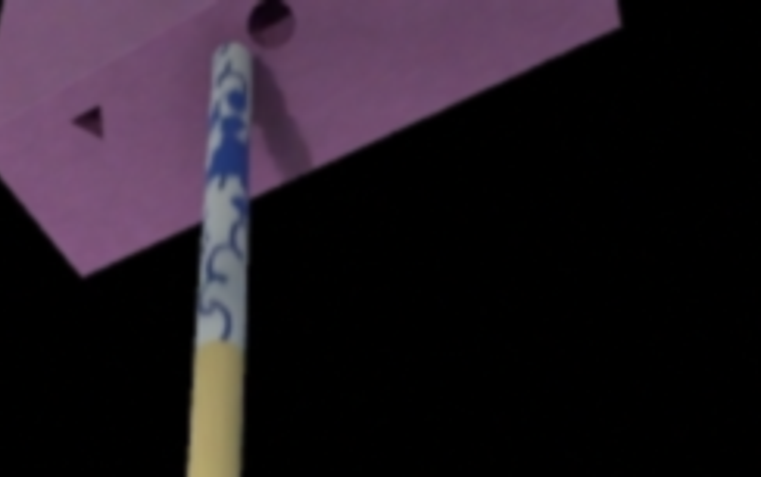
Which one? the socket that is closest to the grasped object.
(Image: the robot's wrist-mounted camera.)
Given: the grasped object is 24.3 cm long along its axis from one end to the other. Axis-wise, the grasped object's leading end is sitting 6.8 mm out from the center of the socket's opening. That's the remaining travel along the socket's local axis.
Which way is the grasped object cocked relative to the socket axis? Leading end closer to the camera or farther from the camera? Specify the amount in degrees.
Closer, 1.0 degrees
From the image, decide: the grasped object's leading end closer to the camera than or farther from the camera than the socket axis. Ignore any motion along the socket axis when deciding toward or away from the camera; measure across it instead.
Farther
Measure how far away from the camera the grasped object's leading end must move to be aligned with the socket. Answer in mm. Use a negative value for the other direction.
-2.6
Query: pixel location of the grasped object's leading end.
(232, 59)
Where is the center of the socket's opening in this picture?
(271, 24)
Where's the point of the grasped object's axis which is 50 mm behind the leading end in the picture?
(224, 242)
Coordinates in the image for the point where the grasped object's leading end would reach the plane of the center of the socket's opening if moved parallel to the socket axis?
(233, 39)
